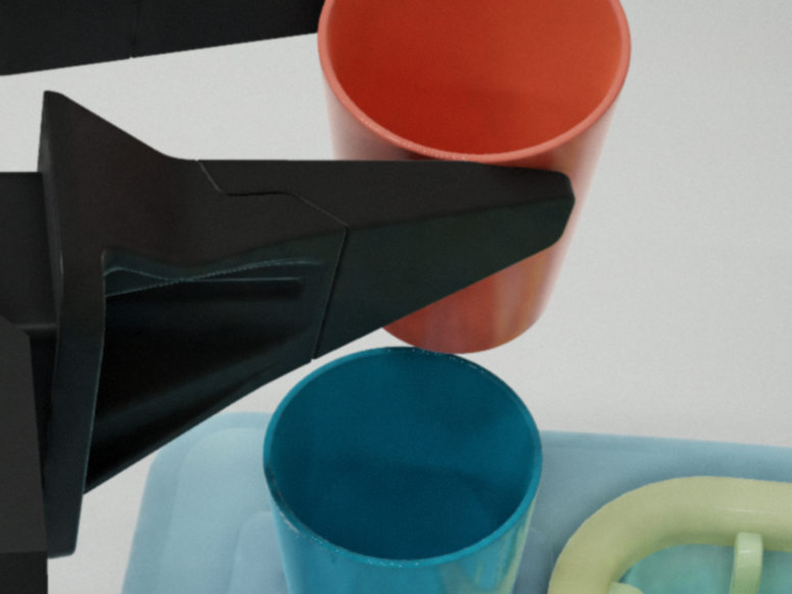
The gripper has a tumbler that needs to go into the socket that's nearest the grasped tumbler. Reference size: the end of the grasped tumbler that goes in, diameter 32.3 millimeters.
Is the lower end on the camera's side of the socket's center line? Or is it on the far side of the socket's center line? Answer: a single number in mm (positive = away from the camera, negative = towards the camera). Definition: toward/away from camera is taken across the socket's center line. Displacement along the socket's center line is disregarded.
26.8
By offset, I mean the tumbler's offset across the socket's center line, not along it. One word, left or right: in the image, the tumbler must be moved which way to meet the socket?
left
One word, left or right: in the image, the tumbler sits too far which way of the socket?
right
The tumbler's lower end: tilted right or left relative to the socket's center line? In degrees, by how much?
Left, 2°
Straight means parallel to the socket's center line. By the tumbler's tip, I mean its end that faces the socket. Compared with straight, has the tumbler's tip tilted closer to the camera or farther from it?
Farther from the camera.
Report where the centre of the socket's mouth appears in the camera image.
(402, 451)
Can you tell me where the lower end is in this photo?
(453, 270)
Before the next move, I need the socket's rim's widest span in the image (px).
262 px
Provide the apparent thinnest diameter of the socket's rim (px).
206 px
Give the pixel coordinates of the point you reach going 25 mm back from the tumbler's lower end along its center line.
(462, 167)
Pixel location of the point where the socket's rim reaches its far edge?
(406, 351)
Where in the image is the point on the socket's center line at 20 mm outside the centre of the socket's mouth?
(403, 362)
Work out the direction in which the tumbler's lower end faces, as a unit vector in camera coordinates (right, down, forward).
[0.00, 0.53, 0.85]
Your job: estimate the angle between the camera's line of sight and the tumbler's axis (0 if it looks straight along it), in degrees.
35°
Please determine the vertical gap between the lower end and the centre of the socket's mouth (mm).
10.1 mm
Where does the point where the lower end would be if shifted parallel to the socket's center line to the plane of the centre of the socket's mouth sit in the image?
(451, 315)
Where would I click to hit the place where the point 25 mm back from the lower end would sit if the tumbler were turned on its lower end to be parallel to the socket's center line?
(458, 149)
